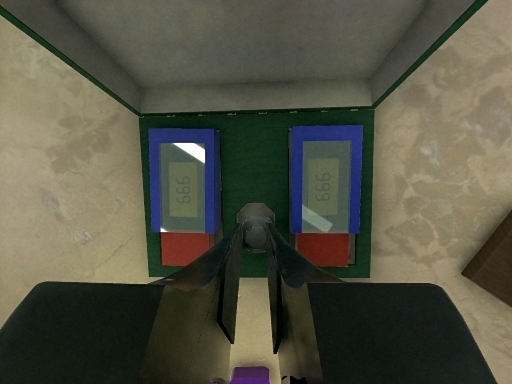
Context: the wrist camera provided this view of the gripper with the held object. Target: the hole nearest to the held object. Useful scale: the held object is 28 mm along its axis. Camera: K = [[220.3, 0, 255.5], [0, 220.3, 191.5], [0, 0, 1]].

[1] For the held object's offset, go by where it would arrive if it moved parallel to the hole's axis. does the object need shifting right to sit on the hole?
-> no

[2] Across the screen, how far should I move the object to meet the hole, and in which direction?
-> 2.0 mm to the left

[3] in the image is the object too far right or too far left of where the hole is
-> too far right

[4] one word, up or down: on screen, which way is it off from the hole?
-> down

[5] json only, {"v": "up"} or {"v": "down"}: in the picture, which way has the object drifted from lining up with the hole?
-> {"v": "down"}

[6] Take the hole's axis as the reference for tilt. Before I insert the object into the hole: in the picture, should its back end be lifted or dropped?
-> Dropped

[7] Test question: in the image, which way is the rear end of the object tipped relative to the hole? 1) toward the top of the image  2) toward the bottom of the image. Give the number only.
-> 1

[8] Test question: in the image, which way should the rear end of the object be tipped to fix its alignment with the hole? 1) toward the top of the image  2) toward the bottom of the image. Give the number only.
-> 2
